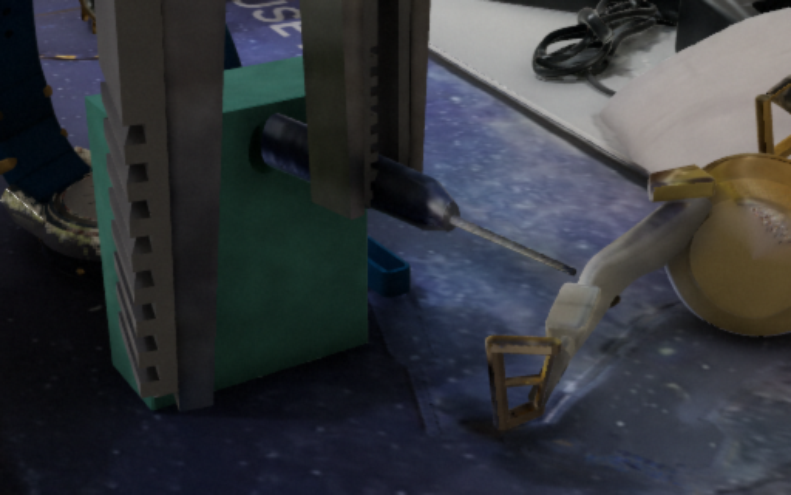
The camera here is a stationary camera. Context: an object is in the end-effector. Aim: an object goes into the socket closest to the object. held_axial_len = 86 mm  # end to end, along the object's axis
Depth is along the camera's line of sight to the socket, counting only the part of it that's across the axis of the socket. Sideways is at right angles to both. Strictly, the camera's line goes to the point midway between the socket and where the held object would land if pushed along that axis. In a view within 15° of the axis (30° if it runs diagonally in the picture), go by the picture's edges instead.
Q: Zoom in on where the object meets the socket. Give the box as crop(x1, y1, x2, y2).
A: crop(190, 0, 440, 250)
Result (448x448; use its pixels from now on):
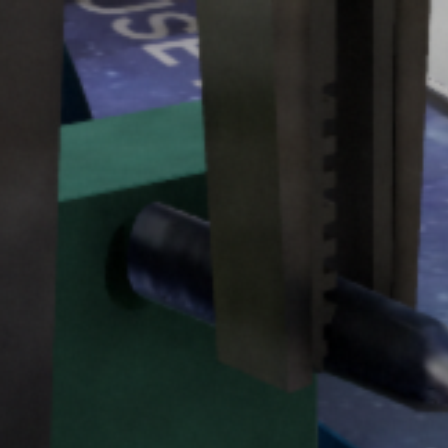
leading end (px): (150, 248)
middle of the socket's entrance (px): (136, 263)
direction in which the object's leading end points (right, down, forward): [-0.70, -0.32, 0.64]
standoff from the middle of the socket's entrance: 7.8 mm
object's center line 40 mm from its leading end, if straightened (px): (318, 361)
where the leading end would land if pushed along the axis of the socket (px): (121, 229)
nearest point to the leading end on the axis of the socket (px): (165, 283)
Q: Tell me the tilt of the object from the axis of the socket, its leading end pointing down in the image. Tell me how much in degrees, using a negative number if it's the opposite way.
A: +8
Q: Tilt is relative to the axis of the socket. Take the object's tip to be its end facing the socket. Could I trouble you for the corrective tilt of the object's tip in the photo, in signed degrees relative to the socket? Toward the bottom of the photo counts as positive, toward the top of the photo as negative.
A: -8°
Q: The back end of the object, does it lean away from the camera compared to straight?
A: Yes
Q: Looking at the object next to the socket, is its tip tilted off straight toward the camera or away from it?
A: Its tip is tilted off toward the camera.
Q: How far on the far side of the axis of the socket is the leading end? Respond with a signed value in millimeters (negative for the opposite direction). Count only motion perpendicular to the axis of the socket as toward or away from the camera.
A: -4.7
